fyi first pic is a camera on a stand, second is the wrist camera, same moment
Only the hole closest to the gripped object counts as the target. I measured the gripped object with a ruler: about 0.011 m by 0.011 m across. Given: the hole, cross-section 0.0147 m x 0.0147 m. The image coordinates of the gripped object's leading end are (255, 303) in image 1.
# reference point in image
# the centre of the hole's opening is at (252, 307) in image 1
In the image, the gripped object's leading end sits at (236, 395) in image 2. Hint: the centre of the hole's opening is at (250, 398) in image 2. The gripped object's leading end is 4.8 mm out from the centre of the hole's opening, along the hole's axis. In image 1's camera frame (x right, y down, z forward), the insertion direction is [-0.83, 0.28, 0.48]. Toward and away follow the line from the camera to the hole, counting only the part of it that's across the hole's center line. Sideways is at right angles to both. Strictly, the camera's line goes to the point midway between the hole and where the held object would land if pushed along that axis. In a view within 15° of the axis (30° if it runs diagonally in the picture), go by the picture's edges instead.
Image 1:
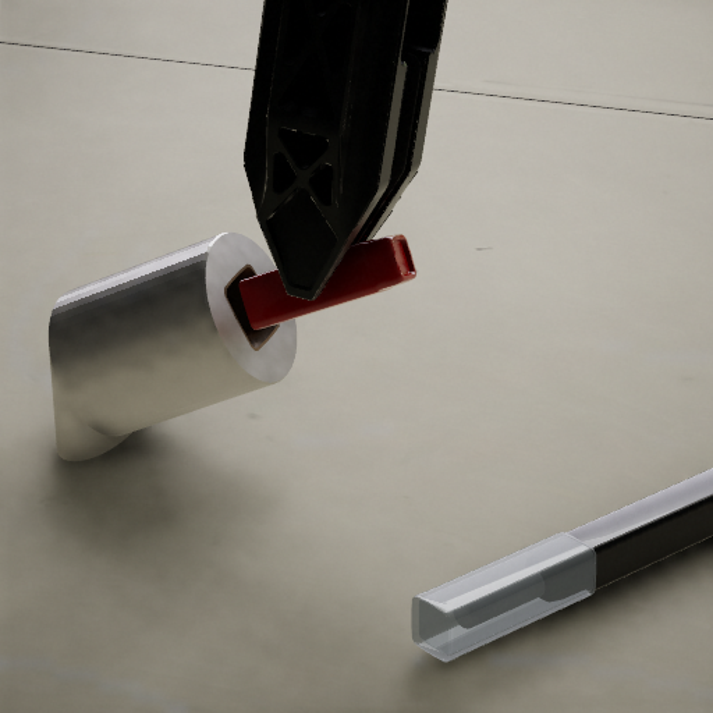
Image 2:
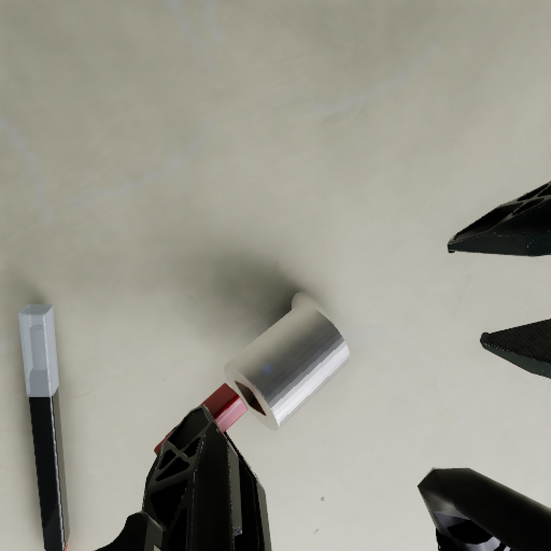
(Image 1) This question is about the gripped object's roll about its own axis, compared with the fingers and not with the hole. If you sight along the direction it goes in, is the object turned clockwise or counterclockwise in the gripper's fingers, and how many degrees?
Clockwise, 9 degrees
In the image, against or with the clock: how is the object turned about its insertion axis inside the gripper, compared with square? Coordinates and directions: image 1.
with the clock
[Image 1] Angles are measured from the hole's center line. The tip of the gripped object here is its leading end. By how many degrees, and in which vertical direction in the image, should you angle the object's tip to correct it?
2° down
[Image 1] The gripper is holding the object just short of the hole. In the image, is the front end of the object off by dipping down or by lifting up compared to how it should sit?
up
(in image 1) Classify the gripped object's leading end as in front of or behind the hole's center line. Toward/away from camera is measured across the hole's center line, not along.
In front
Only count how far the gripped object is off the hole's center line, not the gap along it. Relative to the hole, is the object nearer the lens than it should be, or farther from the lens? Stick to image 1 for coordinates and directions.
Nearer
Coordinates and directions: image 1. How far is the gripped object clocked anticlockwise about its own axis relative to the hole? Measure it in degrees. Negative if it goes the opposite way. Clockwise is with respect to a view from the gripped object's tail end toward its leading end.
-18
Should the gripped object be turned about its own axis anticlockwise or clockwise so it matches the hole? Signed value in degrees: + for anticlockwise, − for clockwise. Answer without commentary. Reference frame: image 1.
18
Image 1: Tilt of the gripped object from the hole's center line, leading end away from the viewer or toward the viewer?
Toward
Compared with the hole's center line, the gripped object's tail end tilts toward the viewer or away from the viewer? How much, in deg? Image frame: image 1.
Away, 5°
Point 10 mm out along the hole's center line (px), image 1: (291, 293)
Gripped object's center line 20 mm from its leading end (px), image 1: (339, 277)
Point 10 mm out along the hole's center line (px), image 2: (230, 414)
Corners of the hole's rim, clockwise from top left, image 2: (233, 379), (250, 389), (267, 417), (249, 406)
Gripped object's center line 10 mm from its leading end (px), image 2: (216, 414)
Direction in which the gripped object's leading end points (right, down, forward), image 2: [0.72, -0.60, 0.35]
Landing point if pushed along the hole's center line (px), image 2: (245, 387)
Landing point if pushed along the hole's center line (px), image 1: (236, 310)
